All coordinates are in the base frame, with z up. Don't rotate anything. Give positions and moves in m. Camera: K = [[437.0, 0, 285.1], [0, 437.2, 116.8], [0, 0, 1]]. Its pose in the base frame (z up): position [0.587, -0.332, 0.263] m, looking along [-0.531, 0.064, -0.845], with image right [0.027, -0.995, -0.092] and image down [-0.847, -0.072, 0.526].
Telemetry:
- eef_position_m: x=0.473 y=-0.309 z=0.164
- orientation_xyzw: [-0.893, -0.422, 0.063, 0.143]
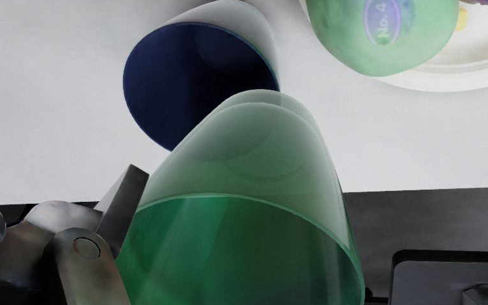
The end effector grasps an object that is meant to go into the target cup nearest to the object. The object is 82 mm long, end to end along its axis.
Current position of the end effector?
x=0.473 y=-0.309 z=0.164
